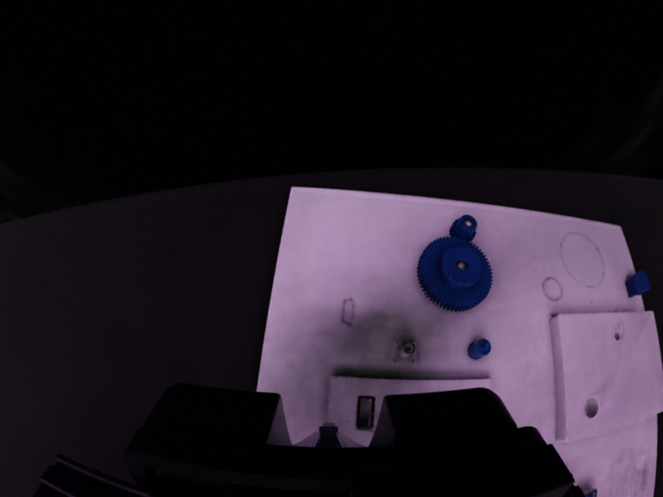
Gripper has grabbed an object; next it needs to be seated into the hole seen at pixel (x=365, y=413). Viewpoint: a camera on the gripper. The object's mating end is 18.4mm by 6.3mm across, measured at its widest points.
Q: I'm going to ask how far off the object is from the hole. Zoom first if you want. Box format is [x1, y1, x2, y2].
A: [250, 357, 390, 497]
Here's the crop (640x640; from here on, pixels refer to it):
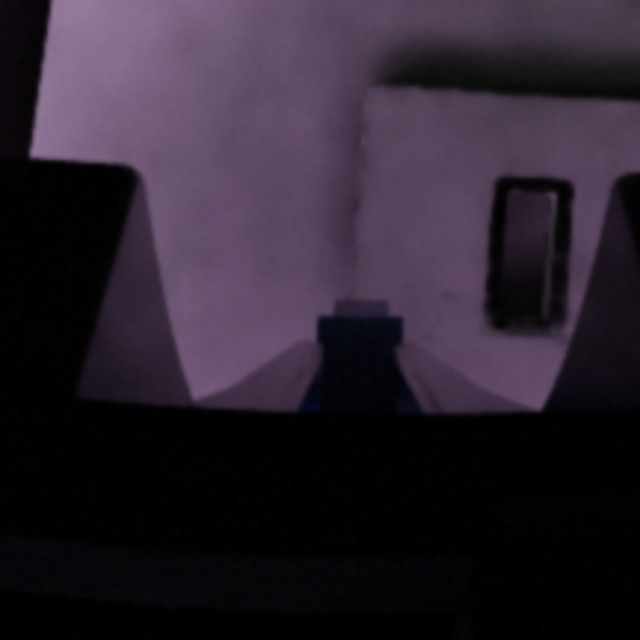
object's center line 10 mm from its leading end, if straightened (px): [360, 380]

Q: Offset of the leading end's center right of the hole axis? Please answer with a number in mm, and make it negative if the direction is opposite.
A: -23.4

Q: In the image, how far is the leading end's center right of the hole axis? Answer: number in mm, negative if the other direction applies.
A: -23.4
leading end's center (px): [361, 372]
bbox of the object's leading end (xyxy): [333, 299, 389, 441]
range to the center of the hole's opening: 21.8 cm
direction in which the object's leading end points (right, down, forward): [0.01, 0.26, 0.97]
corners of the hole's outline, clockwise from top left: [507, 189], [558, 192], [549, 322], [497, 319]

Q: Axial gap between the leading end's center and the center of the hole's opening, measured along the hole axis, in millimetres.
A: Hard to tell from nearly end-on: about 26 to 49 mm. A look from the side would help.

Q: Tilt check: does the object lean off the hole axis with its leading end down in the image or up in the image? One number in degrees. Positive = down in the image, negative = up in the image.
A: -13

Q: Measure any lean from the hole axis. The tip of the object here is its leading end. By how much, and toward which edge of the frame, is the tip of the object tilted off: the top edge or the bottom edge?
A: 13° toward the top edge
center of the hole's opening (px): [528, 256]
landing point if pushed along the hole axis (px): [363, 346]

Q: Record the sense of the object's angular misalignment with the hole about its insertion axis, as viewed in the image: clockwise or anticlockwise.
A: anticlockwise

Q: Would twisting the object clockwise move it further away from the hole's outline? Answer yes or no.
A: No

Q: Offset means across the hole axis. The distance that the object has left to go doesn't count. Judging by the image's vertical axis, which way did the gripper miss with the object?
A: Down
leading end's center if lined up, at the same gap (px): [560, 262]
